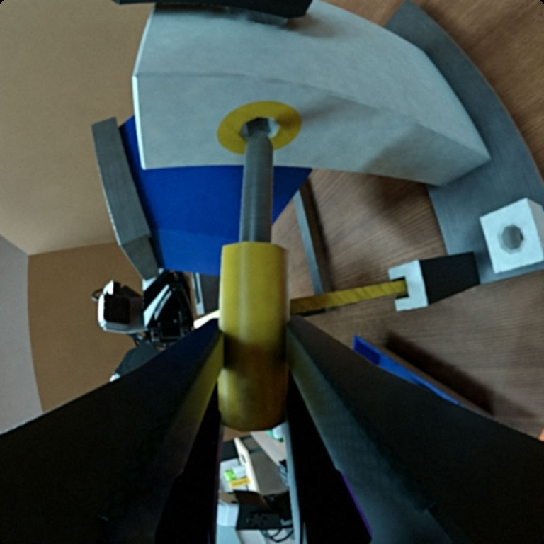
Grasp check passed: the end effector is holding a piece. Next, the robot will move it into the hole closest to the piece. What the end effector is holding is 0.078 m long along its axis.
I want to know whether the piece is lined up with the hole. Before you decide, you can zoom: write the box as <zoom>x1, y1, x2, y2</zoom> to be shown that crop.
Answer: <zoom>210, 110, 330, 230</zoom>
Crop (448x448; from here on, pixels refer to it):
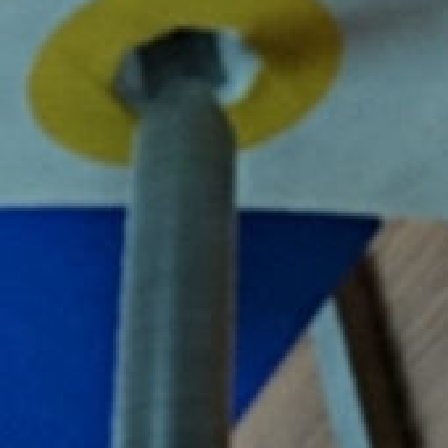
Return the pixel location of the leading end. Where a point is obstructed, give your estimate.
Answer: [188, 92]
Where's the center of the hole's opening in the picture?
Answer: [186, 78]
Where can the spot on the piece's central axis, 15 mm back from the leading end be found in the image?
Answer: [180, 246]
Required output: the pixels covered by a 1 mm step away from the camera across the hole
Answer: 7.5
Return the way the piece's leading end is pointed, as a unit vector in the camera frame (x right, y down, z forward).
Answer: [0.02, -0.98, 0.17]
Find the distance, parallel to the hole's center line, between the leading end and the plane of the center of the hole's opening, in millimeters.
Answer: 2 mm
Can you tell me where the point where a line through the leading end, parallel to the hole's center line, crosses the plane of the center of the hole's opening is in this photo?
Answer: [185, 76]
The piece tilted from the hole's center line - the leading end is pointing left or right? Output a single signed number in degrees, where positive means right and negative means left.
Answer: 12
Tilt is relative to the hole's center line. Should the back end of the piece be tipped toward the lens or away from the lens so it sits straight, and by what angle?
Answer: Away from the lens, 2°
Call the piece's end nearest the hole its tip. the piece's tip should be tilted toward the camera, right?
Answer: yes
